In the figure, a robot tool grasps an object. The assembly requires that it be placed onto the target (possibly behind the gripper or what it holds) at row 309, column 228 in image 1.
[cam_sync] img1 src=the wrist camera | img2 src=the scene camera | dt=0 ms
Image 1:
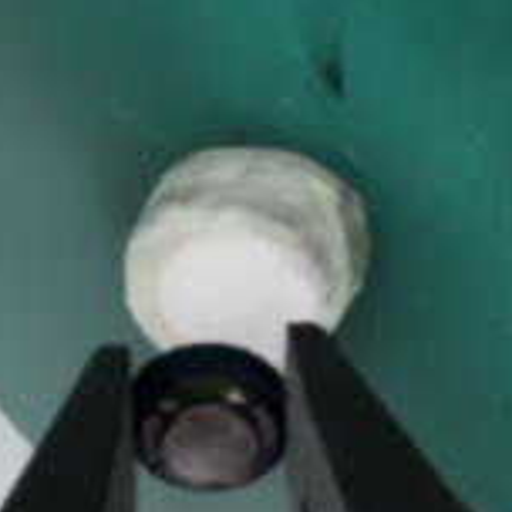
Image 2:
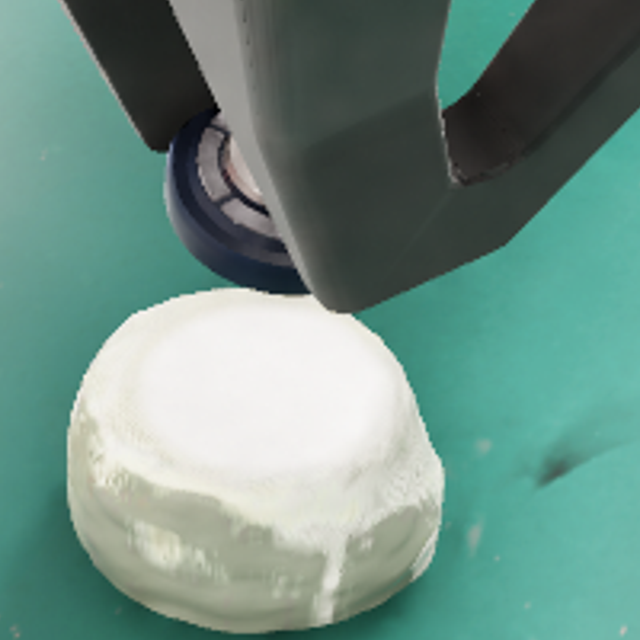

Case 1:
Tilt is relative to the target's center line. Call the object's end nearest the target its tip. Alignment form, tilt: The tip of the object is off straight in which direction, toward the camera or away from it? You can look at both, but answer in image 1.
The tip is off straight by 3° away from the camera.
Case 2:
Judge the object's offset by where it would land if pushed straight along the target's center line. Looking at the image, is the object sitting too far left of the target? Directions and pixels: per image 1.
No
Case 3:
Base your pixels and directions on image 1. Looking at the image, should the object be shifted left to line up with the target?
Yes
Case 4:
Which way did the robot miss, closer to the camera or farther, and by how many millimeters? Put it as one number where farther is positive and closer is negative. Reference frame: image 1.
-2 mm
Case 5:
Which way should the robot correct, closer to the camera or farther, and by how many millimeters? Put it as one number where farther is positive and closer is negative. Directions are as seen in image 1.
+2 mm
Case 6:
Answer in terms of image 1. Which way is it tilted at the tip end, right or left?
left
